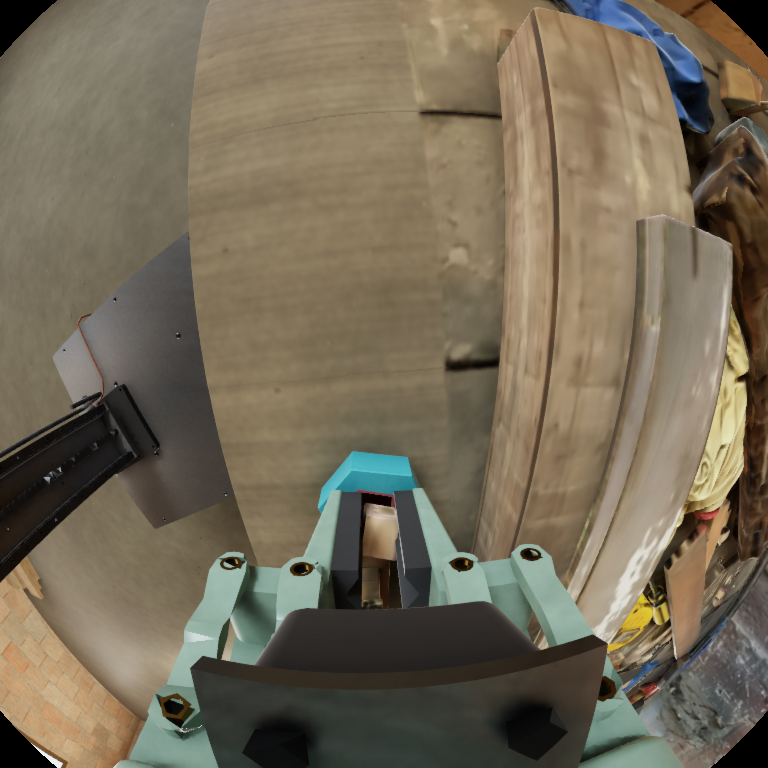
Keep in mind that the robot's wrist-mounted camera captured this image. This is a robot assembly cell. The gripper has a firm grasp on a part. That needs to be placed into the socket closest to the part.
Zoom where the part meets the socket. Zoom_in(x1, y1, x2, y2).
zoom_in(350, 480, 450, 580)
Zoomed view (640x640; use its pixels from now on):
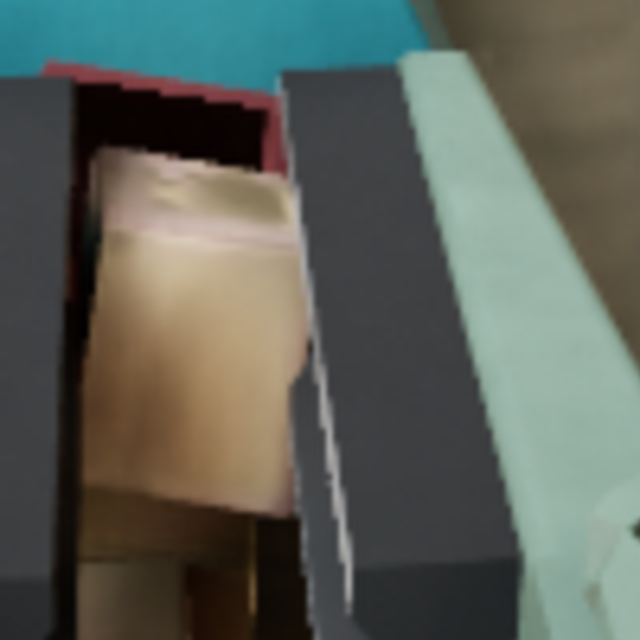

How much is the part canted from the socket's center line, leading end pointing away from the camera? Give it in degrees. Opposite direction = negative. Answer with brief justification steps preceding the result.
If it were straight, the part would be seen about 39° from end-on
It's seen about 26° from end-on
Its back end leans 39 - 26 = 13° closer to the camera, so its leading end points farther from the camera
=> 13

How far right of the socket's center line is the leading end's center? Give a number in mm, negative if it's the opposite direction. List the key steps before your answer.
Leading end at (187, 291), socket at (160, 223)
Gap along the axis ≈ 2.5 mm
Pushed straight in, it lands at (186, 269)
Its miss has a component of 23.6 px right
Scale that way ≈ 14.82 px/mm
Offset = 23.6 / 14.82 = 1.6 mm
=> 1.6

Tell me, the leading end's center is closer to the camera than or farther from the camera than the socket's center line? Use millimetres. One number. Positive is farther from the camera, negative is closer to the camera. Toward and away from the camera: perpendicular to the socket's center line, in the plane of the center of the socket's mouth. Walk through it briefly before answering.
Leading end at (187, 291), socket at (160, 223)
Gap along the axis ≈ 2.5 mm
Pushed straight in, it lands at (186, 269)
Its miss has a component of 46.6 px farther from the camera
Scale that way ≈ 11.49 px/mm
Offset = 46.6 / 11.49 = 4.1 mm
=> 4.1
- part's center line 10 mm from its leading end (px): (191, 360)
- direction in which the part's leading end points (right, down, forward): [-0.04, -0.05, 1.00]
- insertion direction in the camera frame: [-0.04, -0.26, 0.96]
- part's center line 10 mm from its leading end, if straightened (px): (192, 387)
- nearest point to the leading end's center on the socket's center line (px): (161, 245)
